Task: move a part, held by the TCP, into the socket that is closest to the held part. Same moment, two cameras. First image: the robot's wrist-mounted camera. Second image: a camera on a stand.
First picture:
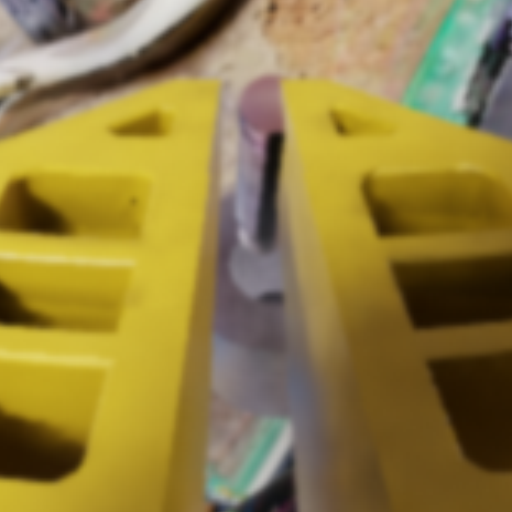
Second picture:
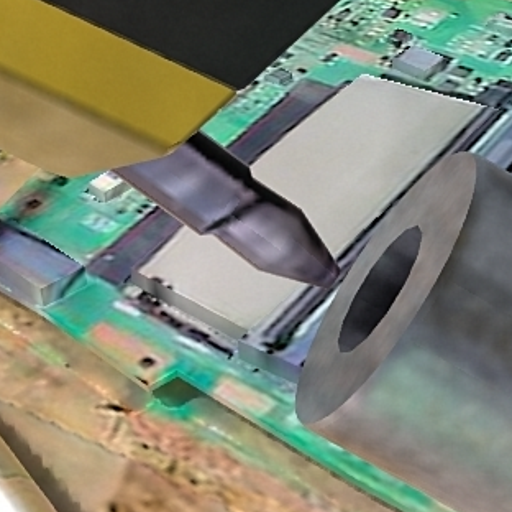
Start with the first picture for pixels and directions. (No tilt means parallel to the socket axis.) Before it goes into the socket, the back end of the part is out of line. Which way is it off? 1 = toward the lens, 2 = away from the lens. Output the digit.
1
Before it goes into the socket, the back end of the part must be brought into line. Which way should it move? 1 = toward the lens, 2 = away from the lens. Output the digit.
2
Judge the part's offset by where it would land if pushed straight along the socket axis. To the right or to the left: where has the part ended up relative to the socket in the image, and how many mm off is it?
To the left, 1.6 mm
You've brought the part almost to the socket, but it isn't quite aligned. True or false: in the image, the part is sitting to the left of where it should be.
True
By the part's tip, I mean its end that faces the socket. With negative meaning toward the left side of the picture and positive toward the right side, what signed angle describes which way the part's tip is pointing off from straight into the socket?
-3.5°
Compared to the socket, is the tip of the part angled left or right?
Left.
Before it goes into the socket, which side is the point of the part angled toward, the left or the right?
It's angled toward the left.
